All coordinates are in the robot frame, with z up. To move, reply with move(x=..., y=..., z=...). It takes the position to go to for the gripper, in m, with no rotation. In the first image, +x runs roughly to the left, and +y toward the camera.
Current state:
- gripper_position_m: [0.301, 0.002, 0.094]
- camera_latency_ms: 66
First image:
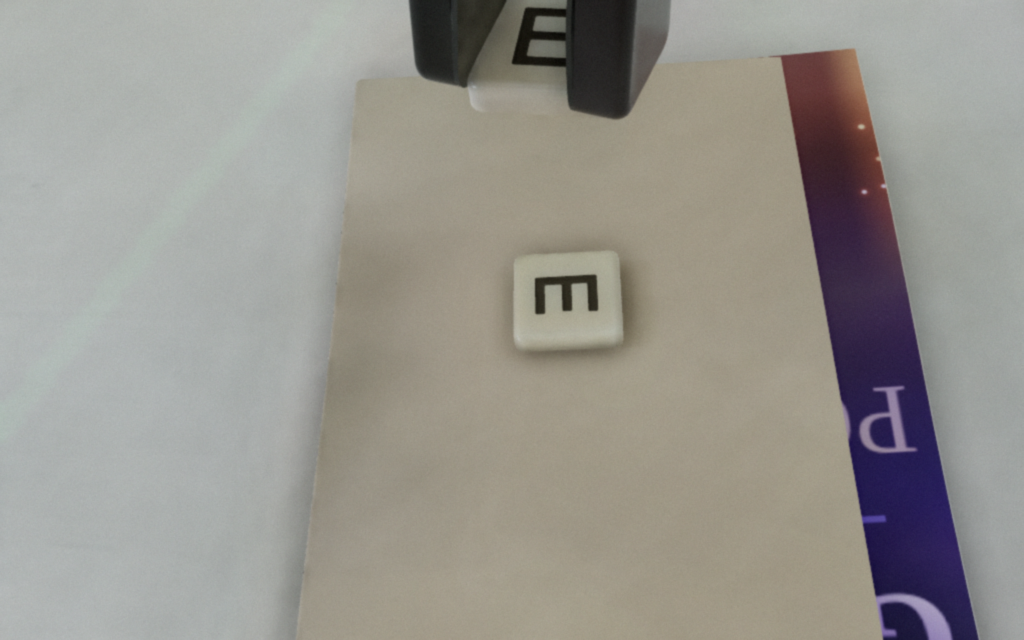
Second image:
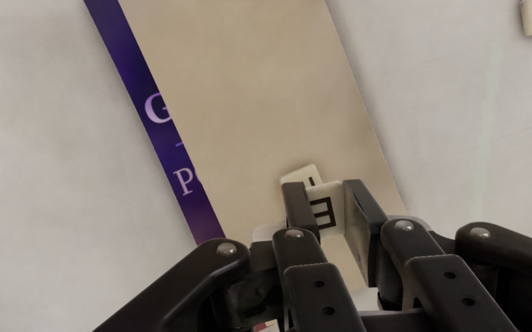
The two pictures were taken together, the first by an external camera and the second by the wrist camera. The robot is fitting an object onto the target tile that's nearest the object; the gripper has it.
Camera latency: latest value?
66 ms
